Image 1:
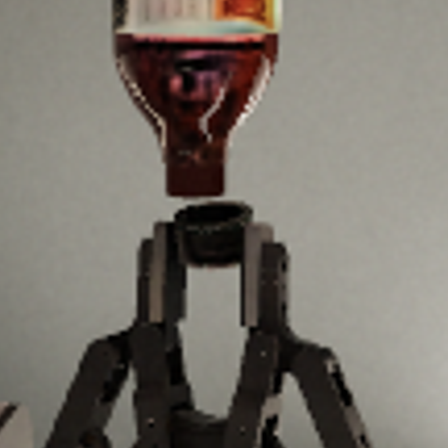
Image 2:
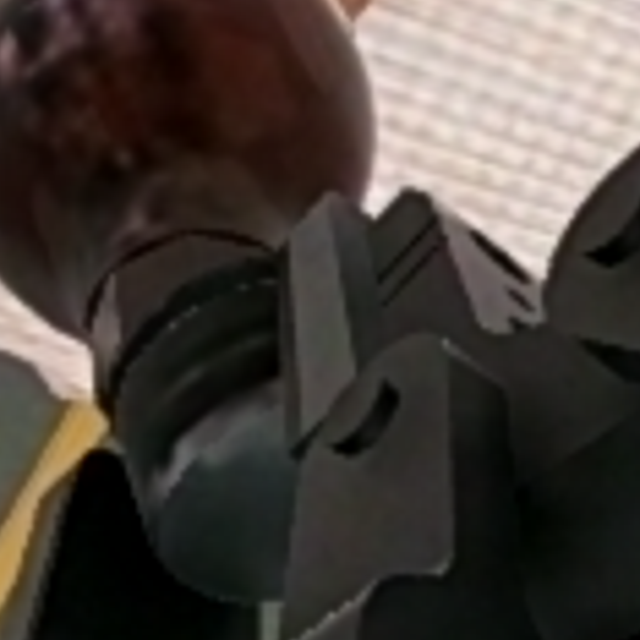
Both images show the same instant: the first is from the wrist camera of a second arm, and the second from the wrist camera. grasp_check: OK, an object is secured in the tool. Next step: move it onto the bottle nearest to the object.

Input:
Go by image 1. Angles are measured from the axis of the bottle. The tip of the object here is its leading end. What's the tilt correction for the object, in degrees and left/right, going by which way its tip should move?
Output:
5° right
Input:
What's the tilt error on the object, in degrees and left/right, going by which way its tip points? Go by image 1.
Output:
5° left
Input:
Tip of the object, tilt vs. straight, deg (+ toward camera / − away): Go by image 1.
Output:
7°
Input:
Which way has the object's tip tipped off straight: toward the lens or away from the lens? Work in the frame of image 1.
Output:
Toward the lens, by 7°.
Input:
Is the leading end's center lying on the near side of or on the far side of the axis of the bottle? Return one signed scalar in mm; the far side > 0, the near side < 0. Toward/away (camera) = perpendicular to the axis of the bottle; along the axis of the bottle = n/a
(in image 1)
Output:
-4.4
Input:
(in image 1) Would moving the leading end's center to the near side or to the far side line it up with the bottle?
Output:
Far side
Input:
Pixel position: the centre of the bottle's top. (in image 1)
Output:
(195, 193)
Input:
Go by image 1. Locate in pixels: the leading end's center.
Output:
(213, 213)
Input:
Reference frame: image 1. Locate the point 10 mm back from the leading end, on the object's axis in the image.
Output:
(215, 238)
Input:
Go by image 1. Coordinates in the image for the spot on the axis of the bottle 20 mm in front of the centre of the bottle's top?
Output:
(195, 245)
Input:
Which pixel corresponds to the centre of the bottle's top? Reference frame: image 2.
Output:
(211, 391)
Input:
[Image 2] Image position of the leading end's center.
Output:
(255, 375)
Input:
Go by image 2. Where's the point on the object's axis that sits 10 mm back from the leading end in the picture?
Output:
(287, 446)
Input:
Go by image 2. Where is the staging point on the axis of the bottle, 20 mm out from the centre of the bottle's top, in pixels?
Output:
(240, 528)
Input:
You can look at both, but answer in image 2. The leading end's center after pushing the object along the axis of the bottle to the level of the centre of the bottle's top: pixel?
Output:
(244, 334)
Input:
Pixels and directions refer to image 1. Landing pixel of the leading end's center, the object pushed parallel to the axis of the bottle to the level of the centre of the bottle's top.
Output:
(213, 195)
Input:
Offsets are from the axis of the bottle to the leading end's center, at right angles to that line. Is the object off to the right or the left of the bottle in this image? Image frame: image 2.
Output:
The right
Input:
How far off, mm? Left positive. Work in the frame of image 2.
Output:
-4.6 mm
